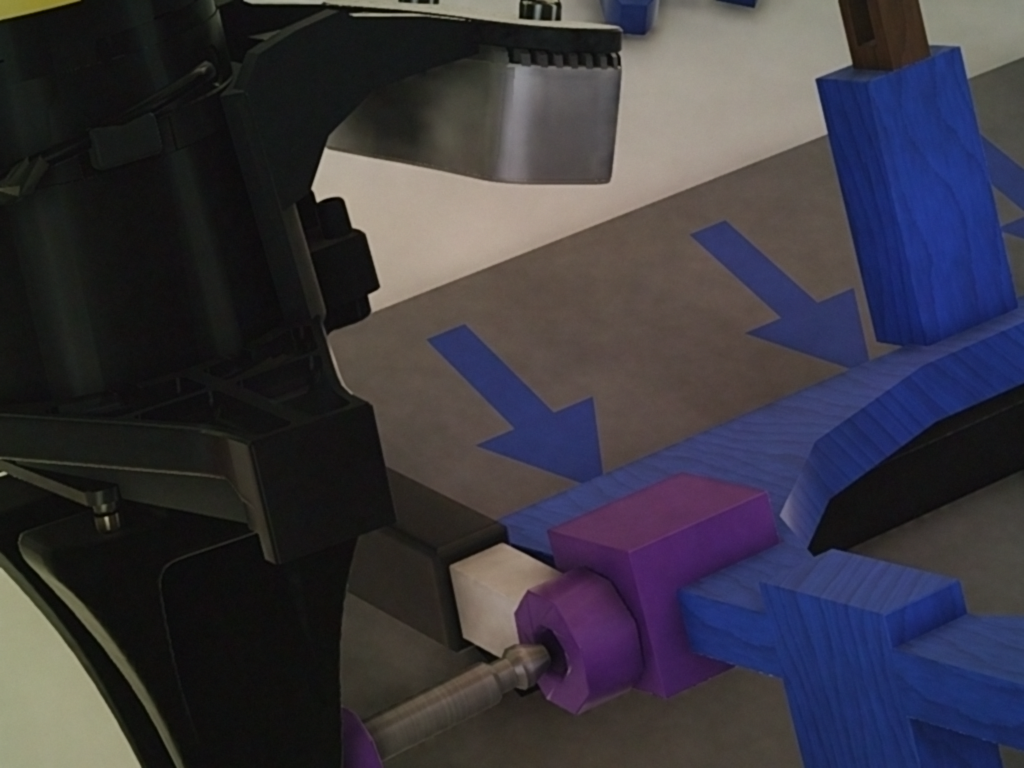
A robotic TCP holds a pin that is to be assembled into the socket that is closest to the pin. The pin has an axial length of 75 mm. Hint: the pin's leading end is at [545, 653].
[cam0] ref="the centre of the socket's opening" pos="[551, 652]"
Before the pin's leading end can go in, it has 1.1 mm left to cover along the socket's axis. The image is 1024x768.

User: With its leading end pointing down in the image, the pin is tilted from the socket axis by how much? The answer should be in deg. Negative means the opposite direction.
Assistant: -1

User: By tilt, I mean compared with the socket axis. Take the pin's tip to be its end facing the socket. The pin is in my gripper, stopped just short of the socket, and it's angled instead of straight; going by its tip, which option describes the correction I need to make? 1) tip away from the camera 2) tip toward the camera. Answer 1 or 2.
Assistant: 1

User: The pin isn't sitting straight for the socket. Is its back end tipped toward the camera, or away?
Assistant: Away

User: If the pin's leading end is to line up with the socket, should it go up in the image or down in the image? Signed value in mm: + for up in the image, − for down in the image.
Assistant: -0.2

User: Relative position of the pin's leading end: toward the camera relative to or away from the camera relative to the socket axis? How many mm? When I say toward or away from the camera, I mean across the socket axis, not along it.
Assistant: 0.0 mm

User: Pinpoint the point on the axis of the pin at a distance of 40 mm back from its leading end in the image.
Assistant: [349, 752]

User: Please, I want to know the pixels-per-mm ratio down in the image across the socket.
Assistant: 5.7

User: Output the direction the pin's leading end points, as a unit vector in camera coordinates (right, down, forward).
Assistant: [0.85, -0.40, 0.35]

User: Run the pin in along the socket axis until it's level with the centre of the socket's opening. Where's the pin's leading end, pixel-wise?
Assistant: [550, 651]

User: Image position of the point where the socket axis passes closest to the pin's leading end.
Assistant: [546, 654]
